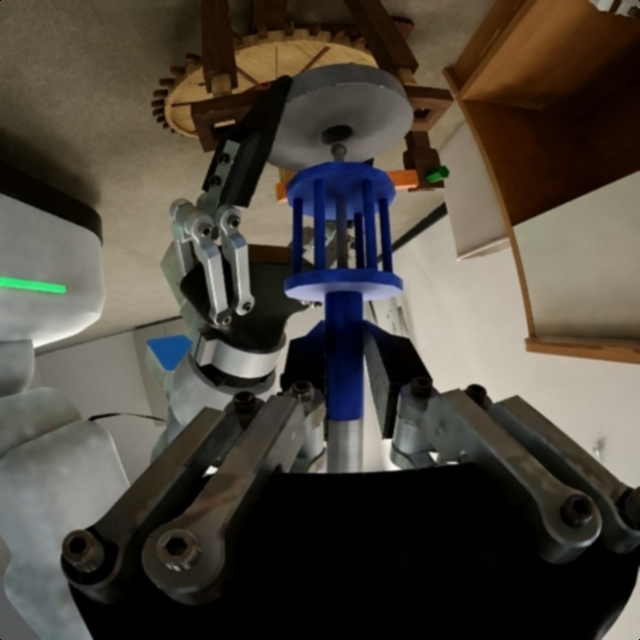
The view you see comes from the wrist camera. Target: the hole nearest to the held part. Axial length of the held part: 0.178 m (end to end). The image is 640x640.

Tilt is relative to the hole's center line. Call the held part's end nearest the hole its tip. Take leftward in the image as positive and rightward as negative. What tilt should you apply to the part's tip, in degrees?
10°

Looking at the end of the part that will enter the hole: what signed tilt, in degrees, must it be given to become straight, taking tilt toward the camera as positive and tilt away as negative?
7°
